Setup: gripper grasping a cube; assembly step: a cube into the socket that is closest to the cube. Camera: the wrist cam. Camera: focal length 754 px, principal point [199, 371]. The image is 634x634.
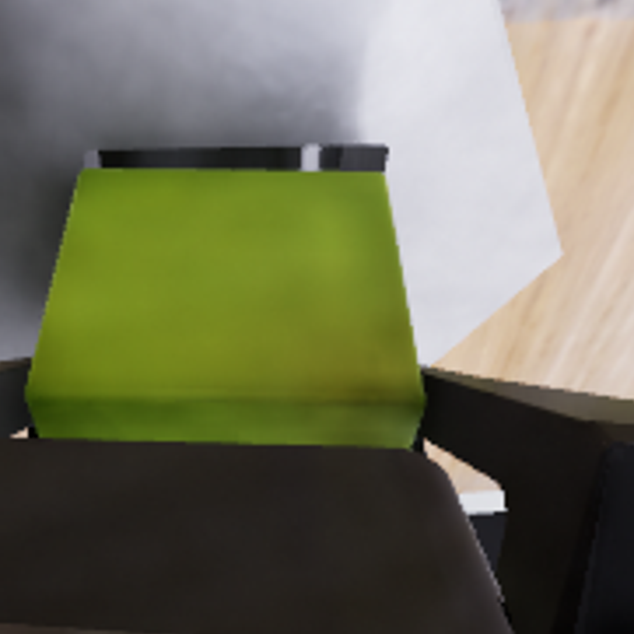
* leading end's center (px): [230, 278]
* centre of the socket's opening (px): [231, 265]
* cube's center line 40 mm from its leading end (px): [224, 433]
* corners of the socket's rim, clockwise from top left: [82, 150], [390, 144], [343, 352], [107, 359]
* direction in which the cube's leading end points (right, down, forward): [0.05, -0.77, 0.63]
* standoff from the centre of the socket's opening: 3.7 mm
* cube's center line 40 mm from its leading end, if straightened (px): [248, 429]
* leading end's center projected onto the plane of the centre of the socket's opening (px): [228, 266]
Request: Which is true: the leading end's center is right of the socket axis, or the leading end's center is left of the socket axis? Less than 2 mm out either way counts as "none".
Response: none
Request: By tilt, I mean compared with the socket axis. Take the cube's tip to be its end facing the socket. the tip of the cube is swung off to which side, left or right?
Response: right
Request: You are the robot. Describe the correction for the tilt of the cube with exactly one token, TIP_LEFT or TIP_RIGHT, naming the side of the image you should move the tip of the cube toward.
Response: TIP_LEFT
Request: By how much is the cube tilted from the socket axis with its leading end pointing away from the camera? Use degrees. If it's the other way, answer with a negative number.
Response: -1
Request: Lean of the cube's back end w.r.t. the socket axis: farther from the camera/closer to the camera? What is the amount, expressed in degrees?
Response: farther, 1°
